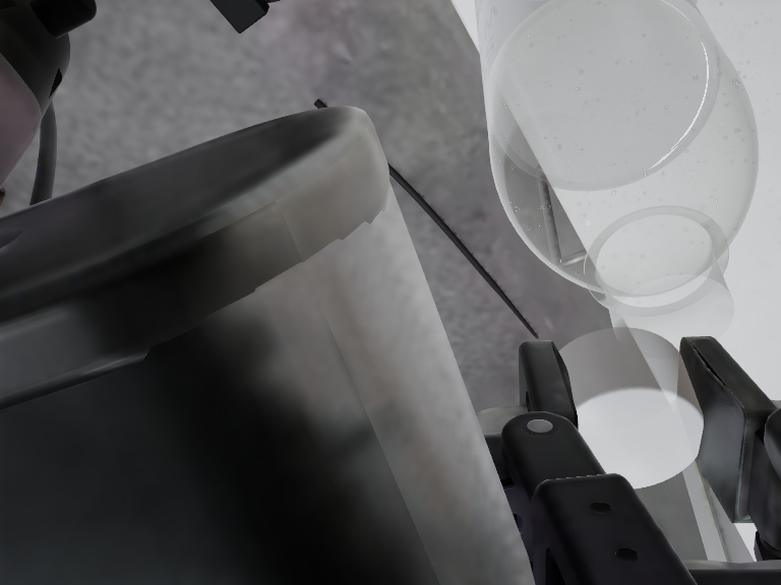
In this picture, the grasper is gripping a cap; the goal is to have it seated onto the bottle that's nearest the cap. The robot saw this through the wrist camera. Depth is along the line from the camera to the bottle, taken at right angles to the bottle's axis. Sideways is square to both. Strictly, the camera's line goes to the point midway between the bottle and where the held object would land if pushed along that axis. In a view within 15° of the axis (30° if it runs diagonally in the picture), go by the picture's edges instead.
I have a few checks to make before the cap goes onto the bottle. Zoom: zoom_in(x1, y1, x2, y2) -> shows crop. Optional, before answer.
zoom_in(321, 110, 781, 570)
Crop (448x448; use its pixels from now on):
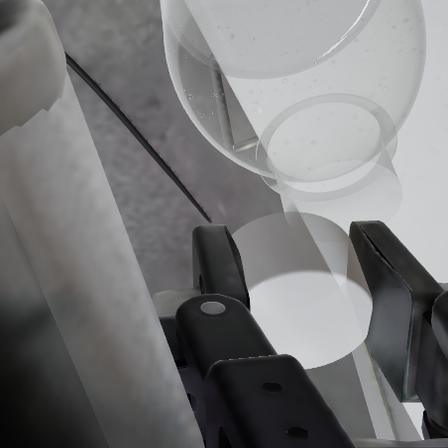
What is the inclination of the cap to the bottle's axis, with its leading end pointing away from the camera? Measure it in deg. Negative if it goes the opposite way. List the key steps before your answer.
If it were straight, the cap would be seen about 49° from end-on
It's seen about 44° from end-on
Its rear end leans 49 - 44 = 5° nearer to the camera, so its leading end points further from the camera
Answer: +5
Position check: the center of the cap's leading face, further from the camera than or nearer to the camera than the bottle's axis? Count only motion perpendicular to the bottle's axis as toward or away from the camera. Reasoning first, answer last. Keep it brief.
Leading end at [284, 263], bottle at [326, 153]
Gap along the axis ≈ 30.1 mm
Pushed straight on, it lands at [264, 173]
Its miss has a component of 3.4 px further from the camera
Scale that way ≈ 3.01 px/mm
Offset = 3.4 / 3.01 = 1.1 mm
Answer: further
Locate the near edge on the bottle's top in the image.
[314, 101]
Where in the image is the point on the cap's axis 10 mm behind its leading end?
[293, 296]
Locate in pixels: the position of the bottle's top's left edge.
[258, 171]
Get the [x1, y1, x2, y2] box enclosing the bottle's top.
[256, 98, 398, 202]
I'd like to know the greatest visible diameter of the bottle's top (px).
145
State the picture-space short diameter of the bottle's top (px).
101
